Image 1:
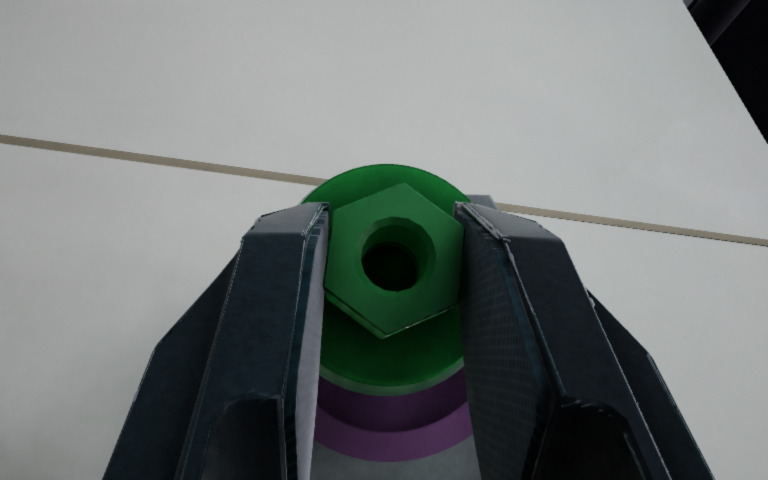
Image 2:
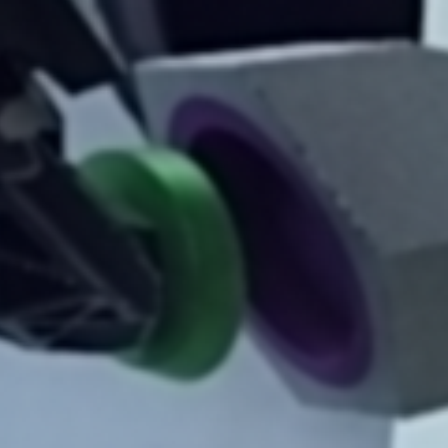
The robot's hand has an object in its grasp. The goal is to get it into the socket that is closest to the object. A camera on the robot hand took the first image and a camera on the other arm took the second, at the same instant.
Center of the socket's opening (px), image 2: (270, 248)
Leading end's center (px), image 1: (386, 277)
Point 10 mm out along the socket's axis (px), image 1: (384, 303)
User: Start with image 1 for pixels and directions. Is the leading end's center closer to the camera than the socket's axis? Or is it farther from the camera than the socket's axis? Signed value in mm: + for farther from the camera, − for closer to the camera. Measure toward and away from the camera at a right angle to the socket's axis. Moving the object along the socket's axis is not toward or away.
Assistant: +2
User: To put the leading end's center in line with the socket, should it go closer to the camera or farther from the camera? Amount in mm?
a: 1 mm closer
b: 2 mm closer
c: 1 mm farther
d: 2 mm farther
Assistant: b
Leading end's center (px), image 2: (169, 266)
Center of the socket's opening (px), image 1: (391, 323)
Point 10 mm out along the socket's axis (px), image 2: (214, 258)
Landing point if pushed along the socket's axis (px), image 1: (397, 313)
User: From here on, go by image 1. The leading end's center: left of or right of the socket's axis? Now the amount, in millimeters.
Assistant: 2 mm right
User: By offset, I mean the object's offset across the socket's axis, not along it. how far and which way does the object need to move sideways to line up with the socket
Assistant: 2 mm left
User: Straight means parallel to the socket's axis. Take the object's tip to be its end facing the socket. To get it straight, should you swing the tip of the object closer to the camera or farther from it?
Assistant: closer
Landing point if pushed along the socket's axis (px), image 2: (264, 249)
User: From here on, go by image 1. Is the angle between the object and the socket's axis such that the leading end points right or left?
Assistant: Left
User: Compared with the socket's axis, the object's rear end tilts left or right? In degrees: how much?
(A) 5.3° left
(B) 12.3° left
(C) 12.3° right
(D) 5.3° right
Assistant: D
